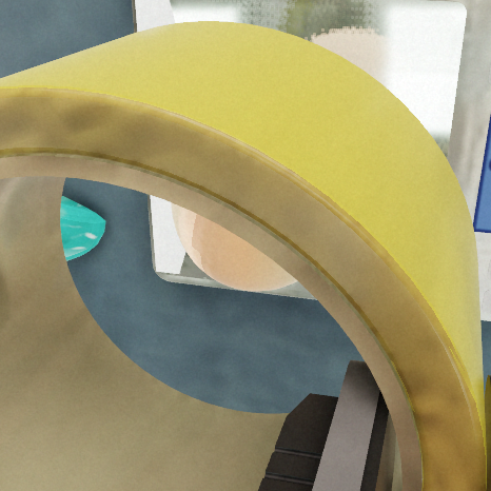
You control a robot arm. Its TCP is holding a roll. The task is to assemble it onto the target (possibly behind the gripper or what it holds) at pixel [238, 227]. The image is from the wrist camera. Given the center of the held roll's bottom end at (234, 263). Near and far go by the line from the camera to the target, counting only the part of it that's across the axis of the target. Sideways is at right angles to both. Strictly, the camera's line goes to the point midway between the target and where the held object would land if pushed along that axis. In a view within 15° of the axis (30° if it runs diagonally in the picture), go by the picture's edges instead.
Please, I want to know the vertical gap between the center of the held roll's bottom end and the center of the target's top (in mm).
17 mm
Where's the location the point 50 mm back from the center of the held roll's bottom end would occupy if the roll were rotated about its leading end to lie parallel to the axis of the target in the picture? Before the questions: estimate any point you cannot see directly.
(124, 441)
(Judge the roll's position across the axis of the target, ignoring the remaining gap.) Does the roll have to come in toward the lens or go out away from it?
out
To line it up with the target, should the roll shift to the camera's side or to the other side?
the other side
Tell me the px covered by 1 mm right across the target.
4.2
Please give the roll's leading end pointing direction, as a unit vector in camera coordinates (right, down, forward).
[0.19, -0.38, 0.90]
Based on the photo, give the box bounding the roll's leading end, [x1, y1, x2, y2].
[17, 21, 478, 447]
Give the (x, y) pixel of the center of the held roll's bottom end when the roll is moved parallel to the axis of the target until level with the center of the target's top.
(255, 228)
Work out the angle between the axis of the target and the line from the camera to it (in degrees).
33°
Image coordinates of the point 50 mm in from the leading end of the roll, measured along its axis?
(119, 434)
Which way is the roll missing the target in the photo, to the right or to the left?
It's missing it to the right.
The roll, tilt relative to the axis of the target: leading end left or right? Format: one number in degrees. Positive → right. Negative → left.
1
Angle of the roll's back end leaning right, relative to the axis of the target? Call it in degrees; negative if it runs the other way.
-1
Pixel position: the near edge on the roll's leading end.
(362, 67)
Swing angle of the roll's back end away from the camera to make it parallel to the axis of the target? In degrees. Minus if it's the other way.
1
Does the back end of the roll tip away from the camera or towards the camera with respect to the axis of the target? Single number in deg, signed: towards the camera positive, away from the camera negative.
1
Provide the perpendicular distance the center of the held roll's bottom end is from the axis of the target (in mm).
4 mm
